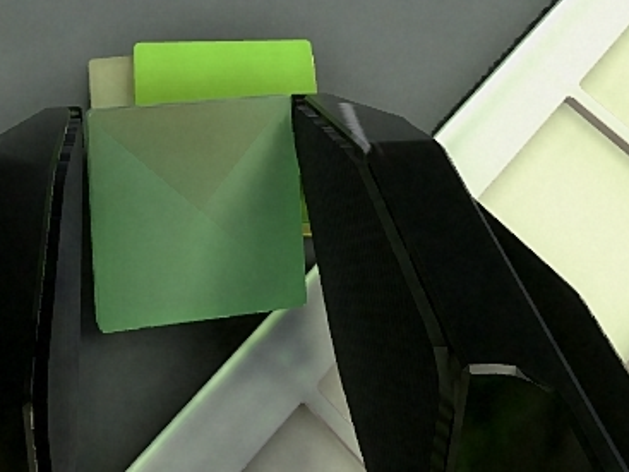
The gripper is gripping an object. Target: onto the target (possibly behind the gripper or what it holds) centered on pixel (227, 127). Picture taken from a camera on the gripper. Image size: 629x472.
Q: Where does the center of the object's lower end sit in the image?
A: x=193, y=205
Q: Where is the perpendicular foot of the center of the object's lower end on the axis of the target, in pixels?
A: x=233, y=110
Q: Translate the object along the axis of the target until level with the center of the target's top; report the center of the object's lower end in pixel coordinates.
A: x=190, y=217
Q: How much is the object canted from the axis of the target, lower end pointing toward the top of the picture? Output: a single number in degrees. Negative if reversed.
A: +21.4
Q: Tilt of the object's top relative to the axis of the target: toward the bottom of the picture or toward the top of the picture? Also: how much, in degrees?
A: Down, 21.4 degrees
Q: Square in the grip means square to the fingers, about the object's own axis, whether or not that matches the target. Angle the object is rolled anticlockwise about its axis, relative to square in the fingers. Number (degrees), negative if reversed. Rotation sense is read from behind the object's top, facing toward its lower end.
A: +2.8
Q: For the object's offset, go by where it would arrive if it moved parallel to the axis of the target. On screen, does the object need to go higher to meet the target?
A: Yes
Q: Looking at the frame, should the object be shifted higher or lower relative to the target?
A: Higher
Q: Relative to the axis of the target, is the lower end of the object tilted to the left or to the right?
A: Left
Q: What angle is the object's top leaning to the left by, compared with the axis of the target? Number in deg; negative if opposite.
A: -11.1
